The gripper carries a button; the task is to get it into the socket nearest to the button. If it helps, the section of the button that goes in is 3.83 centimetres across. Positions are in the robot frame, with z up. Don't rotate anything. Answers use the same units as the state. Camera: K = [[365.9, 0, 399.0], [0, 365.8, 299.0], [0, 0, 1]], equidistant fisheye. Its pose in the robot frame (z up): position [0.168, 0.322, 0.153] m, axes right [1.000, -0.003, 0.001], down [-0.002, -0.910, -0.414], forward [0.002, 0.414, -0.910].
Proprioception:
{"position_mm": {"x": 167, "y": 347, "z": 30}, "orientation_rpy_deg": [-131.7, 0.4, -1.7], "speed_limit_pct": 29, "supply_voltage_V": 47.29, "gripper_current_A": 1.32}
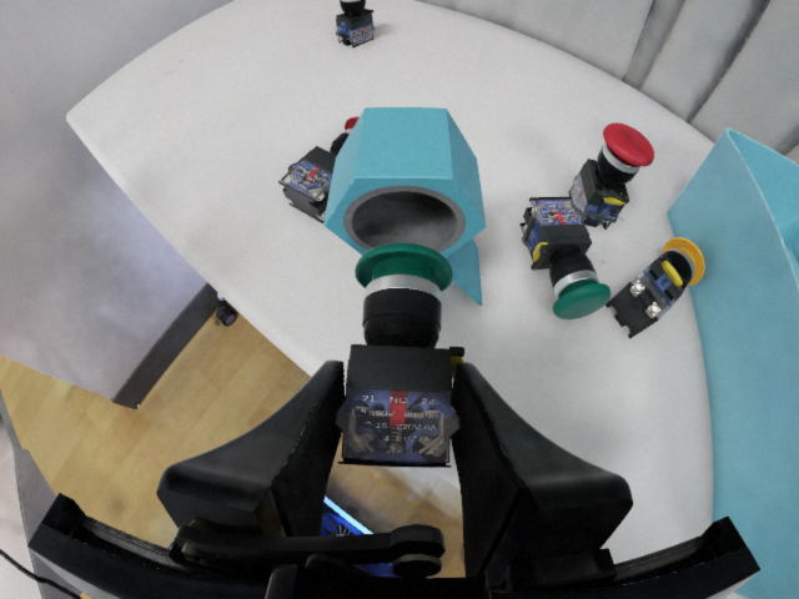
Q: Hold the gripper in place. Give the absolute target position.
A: {"x": 167, "y": 347, "z": 30}
